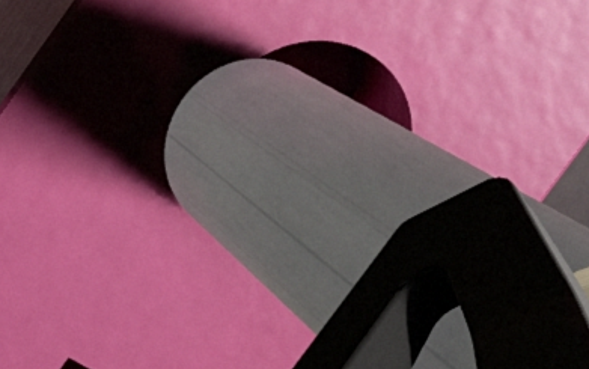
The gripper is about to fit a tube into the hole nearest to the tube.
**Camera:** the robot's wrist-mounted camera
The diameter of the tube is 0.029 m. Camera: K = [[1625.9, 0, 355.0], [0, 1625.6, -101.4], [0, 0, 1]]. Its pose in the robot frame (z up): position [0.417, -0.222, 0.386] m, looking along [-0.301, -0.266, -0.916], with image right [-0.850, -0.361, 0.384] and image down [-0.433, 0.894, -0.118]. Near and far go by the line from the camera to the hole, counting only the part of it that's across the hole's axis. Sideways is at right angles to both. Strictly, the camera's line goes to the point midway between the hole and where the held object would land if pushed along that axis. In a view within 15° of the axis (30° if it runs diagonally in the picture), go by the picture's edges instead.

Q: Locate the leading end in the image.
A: (251, 147)
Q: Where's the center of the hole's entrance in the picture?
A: (312, 137)
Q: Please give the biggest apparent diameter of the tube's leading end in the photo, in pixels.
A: 181
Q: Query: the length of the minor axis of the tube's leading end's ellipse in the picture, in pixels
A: 164
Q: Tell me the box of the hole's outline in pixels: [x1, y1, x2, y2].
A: [210, 40, 411, 232]
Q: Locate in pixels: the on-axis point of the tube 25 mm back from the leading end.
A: (305, 186)
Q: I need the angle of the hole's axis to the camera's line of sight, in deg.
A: 25
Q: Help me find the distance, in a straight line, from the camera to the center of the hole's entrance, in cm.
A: 27.2 cm
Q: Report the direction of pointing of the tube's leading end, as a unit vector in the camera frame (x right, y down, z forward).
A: [-0.38, -0.09, 0.92]
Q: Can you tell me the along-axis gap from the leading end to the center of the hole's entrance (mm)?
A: 4.0
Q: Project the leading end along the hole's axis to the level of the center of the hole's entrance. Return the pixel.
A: (247, 137)
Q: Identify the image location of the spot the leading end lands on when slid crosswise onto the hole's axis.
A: (316, 147)
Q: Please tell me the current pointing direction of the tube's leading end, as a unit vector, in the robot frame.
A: [0.09, -0.19, -0.98]
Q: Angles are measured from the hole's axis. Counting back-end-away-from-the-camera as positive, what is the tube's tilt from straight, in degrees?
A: -4 degrees
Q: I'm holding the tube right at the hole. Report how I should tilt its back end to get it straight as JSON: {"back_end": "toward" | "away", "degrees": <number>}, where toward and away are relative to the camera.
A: {"back_end": "away", "degrees": 4}
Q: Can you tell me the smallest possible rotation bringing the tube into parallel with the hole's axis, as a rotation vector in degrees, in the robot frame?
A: [-12, 5, -2]
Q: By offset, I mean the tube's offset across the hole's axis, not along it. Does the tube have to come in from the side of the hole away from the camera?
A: No
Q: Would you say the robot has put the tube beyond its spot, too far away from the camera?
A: No
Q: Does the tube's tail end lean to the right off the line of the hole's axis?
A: Yes
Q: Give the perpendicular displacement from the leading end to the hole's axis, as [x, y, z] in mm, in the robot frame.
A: [-9.8, -4.1, 1.8]
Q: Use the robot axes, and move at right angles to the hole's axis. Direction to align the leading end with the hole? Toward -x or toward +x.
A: -x
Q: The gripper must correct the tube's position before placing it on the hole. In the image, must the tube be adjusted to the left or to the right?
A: To the right
